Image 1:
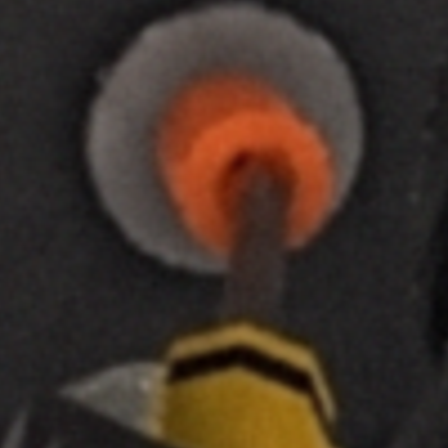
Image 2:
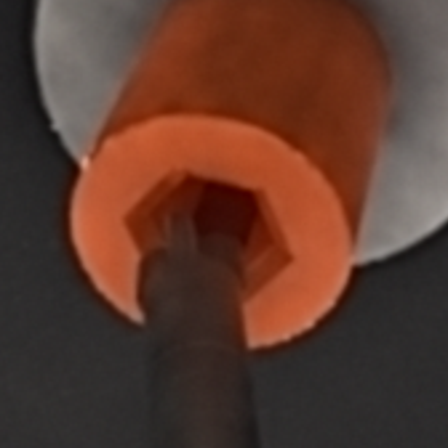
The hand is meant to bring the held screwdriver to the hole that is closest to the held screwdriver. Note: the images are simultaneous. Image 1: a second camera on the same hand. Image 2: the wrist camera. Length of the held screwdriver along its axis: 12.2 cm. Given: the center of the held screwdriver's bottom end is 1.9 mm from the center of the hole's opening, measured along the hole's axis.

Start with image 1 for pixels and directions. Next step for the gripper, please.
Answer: Tilt the held screwdriver's back end 13° right and 11° up in the image, pivoting on its leading end. Move the held screwdriver 1.5 mm left. Then push it straight in.
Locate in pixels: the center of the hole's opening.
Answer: (255, 185)
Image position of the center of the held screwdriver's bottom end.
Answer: (266, 187)
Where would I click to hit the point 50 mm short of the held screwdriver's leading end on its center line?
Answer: (246, 341)
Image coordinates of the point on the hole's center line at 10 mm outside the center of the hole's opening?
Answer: (266, 201)
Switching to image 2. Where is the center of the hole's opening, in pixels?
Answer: (207, 238)
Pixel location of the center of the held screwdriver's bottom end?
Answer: (188, 248)
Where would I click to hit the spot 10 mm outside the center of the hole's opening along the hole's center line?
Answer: (184, 300)
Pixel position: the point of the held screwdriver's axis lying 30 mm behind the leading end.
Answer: (200, 412)
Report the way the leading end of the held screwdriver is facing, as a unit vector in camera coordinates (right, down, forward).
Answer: [-0.05, -0.34, 0.94]
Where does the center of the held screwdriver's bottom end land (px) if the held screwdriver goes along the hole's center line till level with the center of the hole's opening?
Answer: (192, 237)
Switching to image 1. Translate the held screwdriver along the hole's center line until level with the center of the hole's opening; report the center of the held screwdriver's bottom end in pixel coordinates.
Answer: (264, 184)
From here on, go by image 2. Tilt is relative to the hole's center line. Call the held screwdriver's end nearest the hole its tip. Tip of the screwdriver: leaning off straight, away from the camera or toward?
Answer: Away
